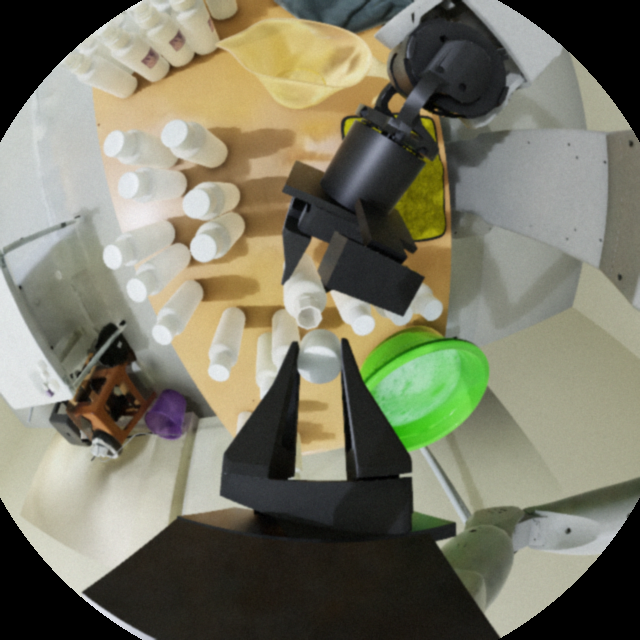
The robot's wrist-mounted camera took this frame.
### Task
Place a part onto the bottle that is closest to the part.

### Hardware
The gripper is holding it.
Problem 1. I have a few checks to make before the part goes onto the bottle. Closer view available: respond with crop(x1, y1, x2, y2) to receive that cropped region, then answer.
crop(250, 290, 350, 390)
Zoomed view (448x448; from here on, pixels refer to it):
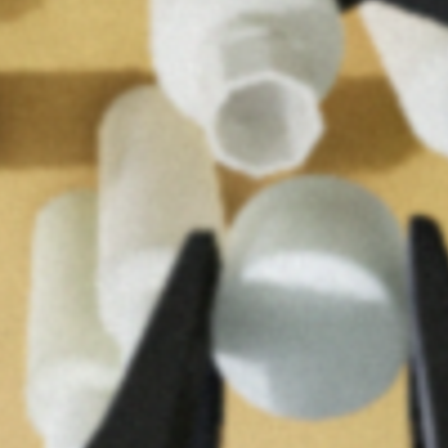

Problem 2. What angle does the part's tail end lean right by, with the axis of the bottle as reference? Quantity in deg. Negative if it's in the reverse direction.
-9

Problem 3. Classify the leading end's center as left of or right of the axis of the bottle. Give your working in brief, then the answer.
Leading end at x=316, y=256, bottle at x=264, y=125
Gap along the axis ≈ 34.7 mm
Pushed straight on, it lands at x=286, y=134
Its miss has a component of 19.7 px right
Scale that way ≈ 6.09 px/mm
Offset = 19.7 / 6.09 = 3.2 mm
Answer: right

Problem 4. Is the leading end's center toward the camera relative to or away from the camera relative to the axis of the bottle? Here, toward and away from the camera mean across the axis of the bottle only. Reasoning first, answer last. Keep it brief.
Leading end at x=316, y=256, bottle at x=264, y=125
Gap along the axis ≈ 34.7 mm
Pushed straight on, it lands at x=286, y=134
Its miss has a component of 13.7 px away from the camera
Scale that way ≈ 5.28 px/mm
Offset = 13.7 / 5.28 = 2.6 mm
Answer: away

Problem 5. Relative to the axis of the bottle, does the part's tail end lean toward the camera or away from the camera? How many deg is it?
toward, 10°

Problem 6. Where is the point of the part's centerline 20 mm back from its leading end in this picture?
x=310, y=331

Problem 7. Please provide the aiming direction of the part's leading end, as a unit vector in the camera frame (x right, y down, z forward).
[0.04, -0.37, 0.93]

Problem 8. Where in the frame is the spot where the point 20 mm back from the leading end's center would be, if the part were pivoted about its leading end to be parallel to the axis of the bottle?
x=340, y=348
